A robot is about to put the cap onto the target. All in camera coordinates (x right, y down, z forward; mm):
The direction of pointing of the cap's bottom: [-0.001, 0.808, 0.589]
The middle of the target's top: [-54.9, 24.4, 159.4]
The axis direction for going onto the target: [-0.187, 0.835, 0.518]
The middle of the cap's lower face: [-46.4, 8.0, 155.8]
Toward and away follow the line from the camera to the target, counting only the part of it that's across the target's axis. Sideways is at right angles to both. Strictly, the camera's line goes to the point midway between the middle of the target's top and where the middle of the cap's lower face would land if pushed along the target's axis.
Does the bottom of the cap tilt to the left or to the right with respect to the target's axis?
right
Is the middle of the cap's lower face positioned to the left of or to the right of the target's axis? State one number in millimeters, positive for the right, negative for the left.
+7
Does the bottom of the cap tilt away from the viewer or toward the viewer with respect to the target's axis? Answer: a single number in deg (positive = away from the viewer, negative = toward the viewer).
+2
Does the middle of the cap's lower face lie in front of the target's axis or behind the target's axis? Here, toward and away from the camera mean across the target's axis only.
behind
